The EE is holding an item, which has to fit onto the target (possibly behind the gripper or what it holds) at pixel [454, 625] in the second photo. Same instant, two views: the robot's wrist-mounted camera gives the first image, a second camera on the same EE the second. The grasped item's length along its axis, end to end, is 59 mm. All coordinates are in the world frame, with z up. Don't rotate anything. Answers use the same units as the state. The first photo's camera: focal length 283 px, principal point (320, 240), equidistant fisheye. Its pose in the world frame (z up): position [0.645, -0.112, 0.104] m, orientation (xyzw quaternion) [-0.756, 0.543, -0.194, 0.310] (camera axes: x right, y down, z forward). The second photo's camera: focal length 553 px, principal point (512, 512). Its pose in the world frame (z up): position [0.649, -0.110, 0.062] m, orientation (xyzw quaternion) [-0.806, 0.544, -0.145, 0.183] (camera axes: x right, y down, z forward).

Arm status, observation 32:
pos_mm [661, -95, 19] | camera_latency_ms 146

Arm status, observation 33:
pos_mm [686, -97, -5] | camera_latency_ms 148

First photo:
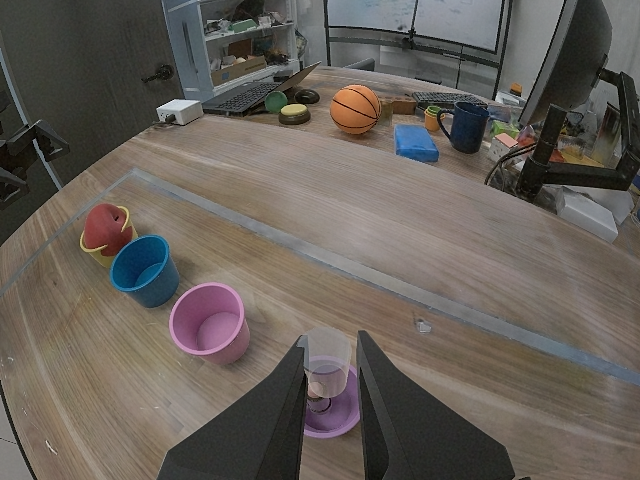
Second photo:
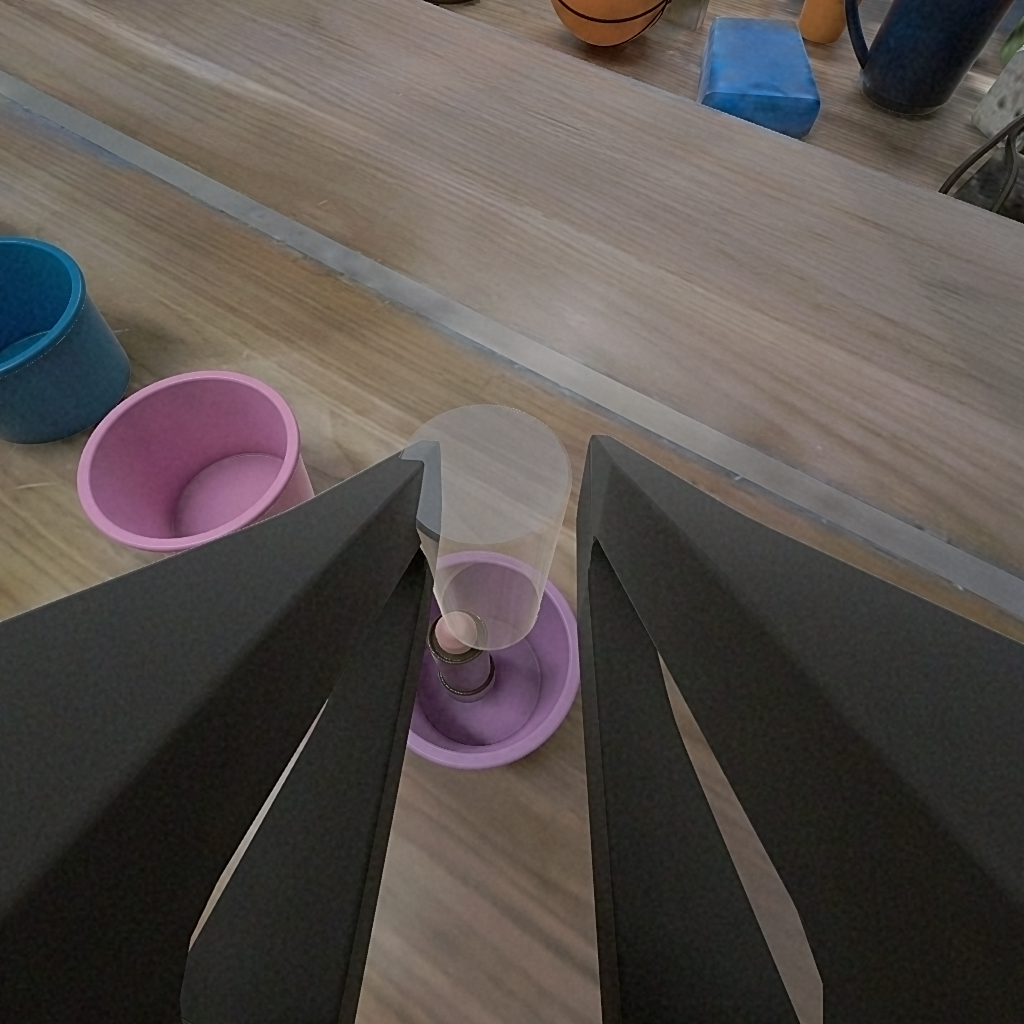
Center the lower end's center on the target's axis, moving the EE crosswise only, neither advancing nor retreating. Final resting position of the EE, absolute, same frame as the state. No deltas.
[685, -88, -5]
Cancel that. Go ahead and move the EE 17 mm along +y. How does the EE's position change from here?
[0, 17, 0]
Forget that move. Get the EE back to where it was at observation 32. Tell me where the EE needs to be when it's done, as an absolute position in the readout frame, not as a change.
[661, -95, 19]
